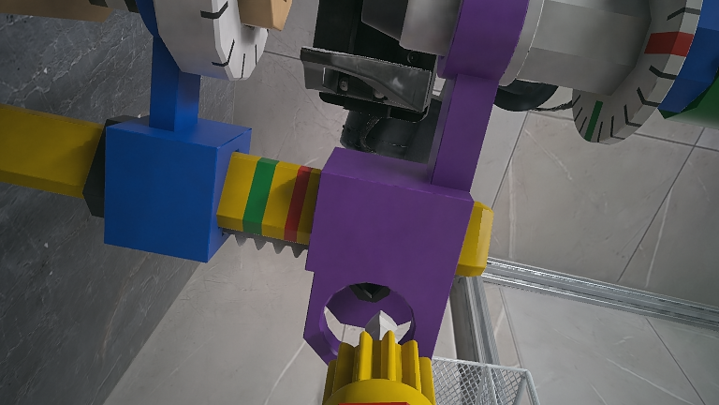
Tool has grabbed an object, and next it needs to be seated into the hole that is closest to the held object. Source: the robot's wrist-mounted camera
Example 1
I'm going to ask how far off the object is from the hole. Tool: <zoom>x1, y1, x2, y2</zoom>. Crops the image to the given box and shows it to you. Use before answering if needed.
<zoom>280, 185, 500, 405</zoom>
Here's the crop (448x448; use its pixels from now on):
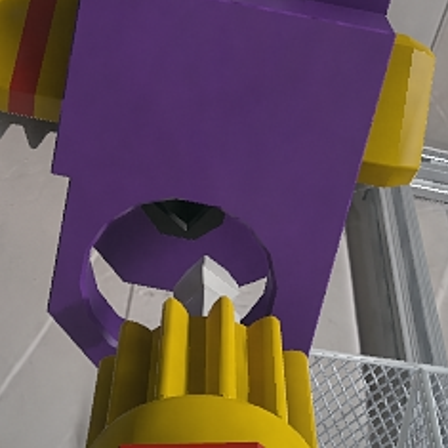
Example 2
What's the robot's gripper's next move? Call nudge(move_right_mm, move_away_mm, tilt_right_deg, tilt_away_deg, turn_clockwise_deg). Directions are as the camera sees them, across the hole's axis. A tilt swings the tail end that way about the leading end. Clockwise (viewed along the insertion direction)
nudge(-4.1, 4.1, -1, -5, 1)
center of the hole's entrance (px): (185, 200)
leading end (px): (206, 271)
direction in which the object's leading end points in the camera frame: [0.05, -0.39, 0.92]
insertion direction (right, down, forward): [0.06, -0.30, 0.95]
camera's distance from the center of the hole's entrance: 17.8 cm
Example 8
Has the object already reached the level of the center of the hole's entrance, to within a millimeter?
no
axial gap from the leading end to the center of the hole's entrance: 30 mm
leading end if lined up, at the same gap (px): (177, 293)
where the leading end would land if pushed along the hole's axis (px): (209, 181)
